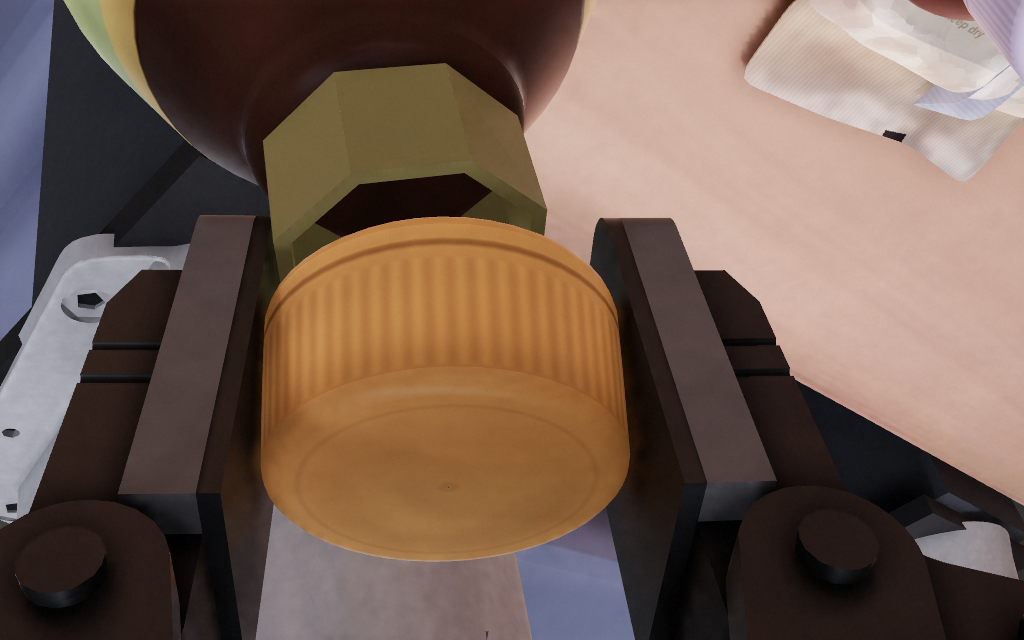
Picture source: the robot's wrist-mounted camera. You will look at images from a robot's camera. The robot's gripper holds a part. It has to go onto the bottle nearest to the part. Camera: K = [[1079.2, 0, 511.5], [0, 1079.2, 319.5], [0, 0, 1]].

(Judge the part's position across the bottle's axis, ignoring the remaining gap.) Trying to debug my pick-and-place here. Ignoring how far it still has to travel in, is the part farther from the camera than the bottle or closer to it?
Farther
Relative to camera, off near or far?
Far
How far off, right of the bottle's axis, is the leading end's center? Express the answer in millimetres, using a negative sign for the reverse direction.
1.3
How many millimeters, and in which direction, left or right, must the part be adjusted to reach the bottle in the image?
1.3 mm, left
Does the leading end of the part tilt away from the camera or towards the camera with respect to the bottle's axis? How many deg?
Away, 0.9 deg
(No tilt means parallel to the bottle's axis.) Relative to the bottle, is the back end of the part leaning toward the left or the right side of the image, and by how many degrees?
Toward the left side, 8.3 degrees
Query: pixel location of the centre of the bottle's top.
(414, 263)
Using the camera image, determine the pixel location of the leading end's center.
(442, 329)
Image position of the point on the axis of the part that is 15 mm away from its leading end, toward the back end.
(446, 473)
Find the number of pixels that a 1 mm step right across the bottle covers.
10.8
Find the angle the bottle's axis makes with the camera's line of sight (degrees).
49.6 deg
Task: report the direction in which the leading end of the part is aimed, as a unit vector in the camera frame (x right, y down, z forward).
[-0.06, -0.79, 0.61]
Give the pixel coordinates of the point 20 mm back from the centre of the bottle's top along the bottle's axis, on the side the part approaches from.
(452, 446)
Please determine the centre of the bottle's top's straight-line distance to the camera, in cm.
10.1 cm
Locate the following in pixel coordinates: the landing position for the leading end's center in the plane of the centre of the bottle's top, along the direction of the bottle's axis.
(431, 278)
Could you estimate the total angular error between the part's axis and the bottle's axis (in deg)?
8.4 deg
